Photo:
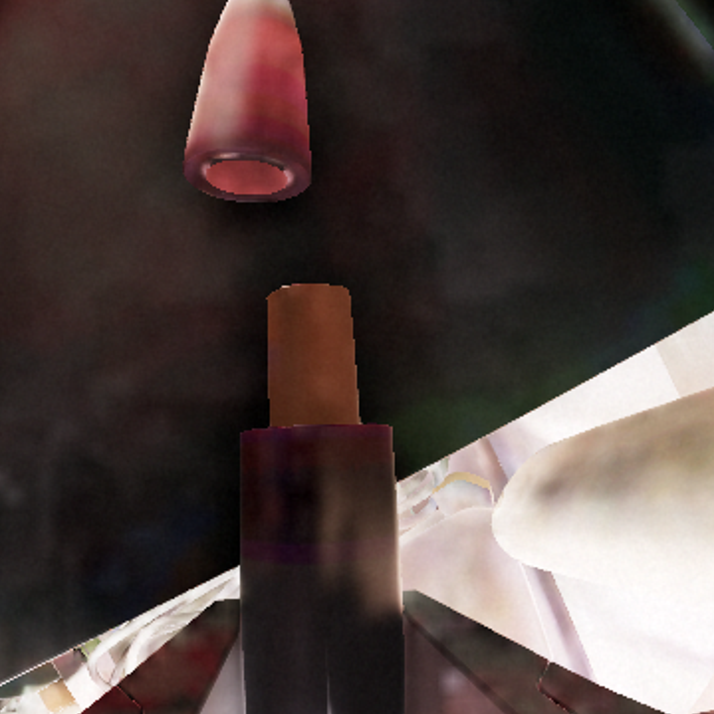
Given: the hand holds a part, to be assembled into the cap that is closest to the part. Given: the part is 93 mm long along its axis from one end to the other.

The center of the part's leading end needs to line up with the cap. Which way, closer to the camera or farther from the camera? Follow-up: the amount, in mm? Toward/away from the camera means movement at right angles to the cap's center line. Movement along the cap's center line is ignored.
1.3 mm farther

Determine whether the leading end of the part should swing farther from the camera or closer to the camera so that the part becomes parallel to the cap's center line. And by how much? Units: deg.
5° farther

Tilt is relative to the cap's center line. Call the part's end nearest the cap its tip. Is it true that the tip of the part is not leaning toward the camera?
No

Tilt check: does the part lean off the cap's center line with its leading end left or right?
Left

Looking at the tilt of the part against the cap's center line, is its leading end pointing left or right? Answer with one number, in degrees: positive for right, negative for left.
-7

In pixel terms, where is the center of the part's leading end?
x=307, y=291

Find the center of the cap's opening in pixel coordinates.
x=246, y=178

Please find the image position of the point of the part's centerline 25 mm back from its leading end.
x=317, y=469

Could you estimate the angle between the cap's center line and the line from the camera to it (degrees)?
63

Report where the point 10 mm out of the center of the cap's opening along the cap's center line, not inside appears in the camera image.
x=241, y=238

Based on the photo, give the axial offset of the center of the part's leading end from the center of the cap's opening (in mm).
18.0

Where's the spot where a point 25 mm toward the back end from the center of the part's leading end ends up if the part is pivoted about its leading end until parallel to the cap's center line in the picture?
x=297, y=468

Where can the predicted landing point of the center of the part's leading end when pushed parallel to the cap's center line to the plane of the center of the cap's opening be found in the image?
x=313, y=178
